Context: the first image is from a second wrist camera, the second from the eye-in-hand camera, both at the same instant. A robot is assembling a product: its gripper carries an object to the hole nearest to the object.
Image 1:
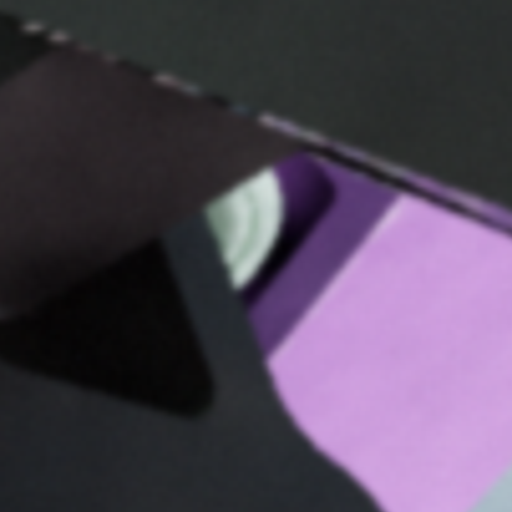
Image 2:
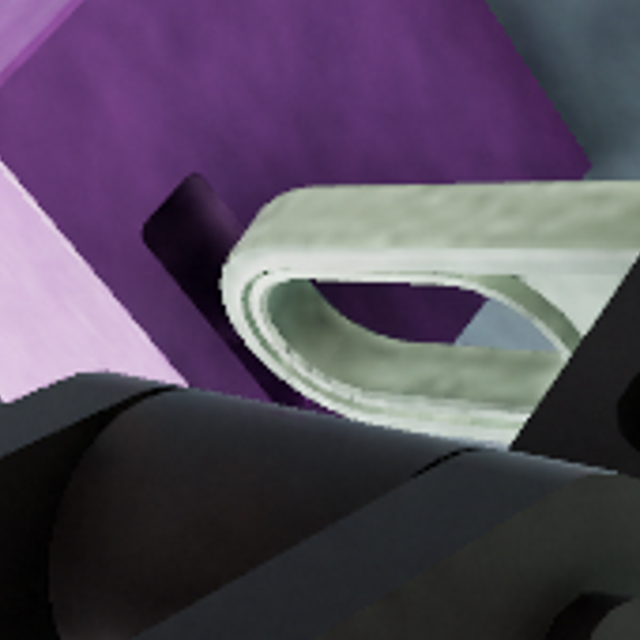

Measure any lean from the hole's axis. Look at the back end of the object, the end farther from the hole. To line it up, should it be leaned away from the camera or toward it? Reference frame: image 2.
Toward it
